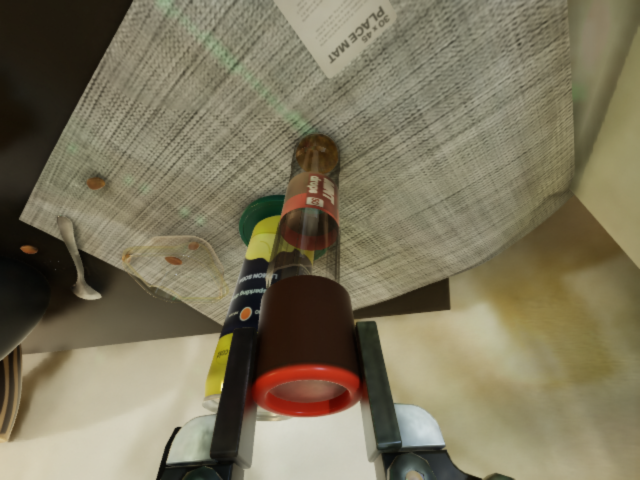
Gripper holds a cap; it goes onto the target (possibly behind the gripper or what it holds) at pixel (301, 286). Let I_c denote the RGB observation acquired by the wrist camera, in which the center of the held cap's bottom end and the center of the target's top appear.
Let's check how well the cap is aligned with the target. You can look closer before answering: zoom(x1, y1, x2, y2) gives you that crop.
zoom(200, 230, 420, 450)
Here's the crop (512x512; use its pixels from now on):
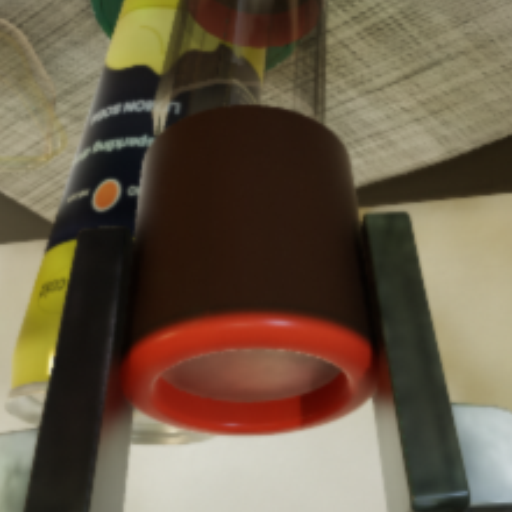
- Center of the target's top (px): (237, 132)
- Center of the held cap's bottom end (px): (247, 174)
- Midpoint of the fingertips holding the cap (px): (245, 243)
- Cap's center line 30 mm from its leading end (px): (247, 339)
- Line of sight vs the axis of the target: 57°
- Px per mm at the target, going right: 5.2
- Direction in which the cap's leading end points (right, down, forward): [-0.03, -0.65, 0.76]
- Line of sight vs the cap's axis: 54°
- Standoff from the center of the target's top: 8 mm
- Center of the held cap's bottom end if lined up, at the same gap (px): (232, 168)
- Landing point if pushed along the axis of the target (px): (251, 138)

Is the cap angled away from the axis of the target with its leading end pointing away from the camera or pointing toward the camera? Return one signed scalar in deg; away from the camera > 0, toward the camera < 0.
7

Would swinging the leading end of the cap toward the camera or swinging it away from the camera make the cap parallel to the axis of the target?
Toward

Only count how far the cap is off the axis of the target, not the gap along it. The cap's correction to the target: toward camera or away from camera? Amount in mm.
Toward camera, 2 mm.

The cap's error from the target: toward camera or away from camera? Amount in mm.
Away from camera, 2 mm.
